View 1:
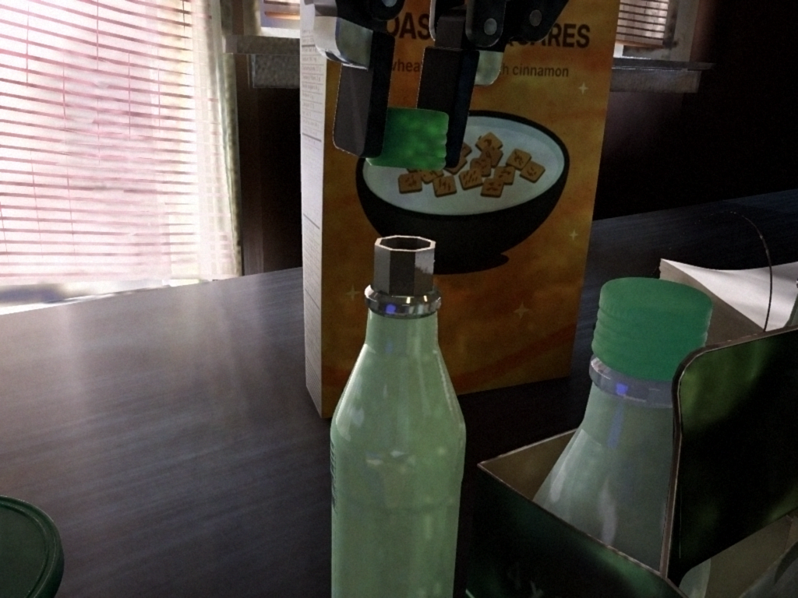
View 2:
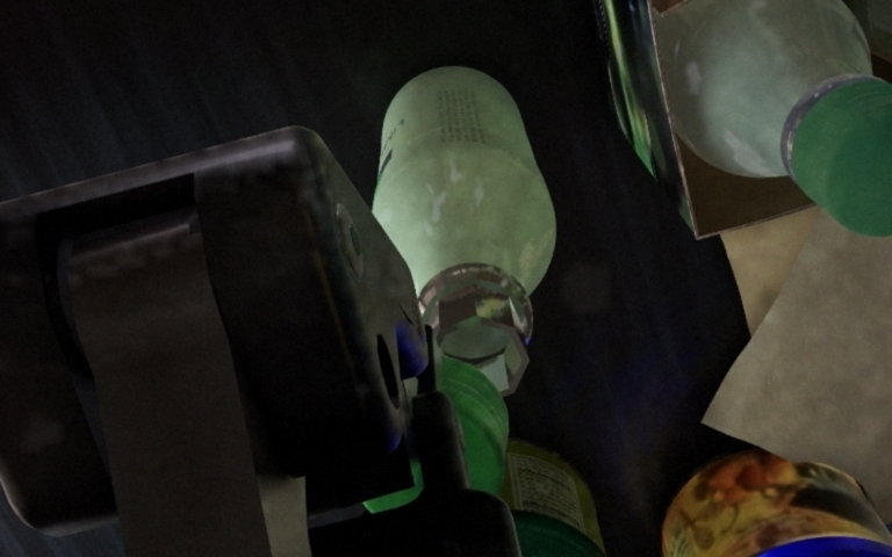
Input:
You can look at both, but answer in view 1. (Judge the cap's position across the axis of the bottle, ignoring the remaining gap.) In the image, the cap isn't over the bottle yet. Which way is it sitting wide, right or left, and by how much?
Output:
Left, 1 mm
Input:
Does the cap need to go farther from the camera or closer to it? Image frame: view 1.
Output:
Closer to the camera, by 9 mm.
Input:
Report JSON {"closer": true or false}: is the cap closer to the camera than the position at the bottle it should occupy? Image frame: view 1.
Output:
{"closer": false}
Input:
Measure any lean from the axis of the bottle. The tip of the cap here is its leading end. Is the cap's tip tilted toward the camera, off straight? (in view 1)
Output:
Yes.
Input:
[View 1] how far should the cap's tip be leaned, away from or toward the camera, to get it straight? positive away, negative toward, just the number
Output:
+7°
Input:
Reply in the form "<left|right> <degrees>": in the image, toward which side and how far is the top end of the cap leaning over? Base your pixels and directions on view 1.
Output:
right 2
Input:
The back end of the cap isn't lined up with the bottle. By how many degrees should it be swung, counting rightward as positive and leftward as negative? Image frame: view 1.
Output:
-2°
